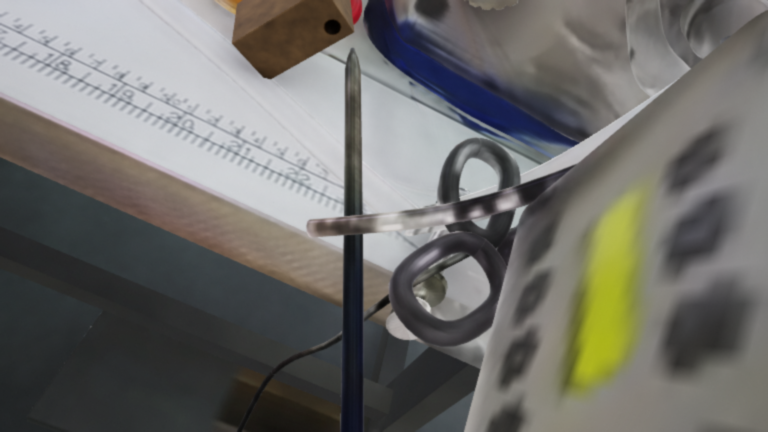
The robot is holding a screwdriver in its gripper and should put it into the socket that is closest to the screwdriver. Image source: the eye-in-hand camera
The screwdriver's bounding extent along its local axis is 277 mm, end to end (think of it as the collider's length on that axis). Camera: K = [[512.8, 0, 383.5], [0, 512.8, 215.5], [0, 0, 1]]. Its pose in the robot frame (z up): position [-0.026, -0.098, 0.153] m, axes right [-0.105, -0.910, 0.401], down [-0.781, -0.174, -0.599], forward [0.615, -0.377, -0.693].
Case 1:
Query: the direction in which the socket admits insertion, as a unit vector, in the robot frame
[1.00, 0.00, 0.00]
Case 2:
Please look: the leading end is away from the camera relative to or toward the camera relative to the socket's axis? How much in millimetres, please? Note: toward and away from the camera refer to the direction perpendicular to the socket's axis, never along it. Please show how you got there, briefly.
Leading end at [352, 48], socket at [332, 27]
Gap along the axis ≈ 21.3 mm
Pushed straight in, it lands at [349, 20]
Its miss has a component of 5.4 px toward the camera
Scale that way ≈ 2.09 px/mm
Offset = 5.4 / 2.09 = 2.6 mm
Answer: toward, 2.6 mm
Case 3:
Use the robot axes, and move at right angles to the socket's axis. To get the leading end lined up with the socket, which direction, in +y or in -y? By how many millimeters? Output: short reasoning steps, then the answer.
Move right ≈ -7.6 mm, along [0.00, -0.91, 0.42]
Move away from the camera ≈ 2.6 mm, along [0.00, -0.42, -0.91]
y: -7.6 × -0.91 + 2.6 × -0.42 = 5.8 mm
Answer: +y, 5.8 mm
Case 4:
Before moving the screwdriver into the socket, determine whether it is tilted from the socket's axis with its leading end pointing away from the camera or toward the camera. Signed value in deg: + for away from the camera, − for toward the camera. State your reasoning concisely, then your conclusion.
Leading end at [352, 48]
50 mm back along its center line: [351, 147]
If it were straight, that would be at [362, 131]
The difference has a component of 16.4 px away from the camera
At about 2.06 px/mm, that's 16.4 / 2.06 = 8.0 mm
Its back end leans asin(8.0 / 50) = 9° that way, so its leading end points toward the camera
Answer: -9
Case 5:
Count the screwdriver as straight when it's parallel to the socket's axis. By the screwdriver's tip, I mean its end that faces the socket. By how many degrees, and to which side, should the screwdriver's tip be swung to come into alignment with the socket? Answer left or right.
5 degrees, left
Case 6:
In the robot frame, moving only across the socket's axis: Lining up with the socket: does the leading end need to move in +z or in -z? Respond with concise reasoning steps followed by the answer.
Move right ≈ -7.6 mm, along [0.00, -0.91, 0.42]
Move away from the camera ≈ 2.6 mm, along [0.00, -0.42, -0.91]
z: -7.6 × 0.42 + 2.6 × -0.91 = -5.6 mm
Answer: -z
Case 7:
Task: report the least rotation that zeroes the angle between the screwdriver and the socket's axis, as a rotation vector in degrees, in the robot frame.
[0, 10, 1]
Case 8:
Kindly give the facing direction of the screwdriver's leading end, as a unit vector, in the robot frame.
[0.98, -0.01, 0.18]
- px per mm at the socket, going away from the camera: 2.1
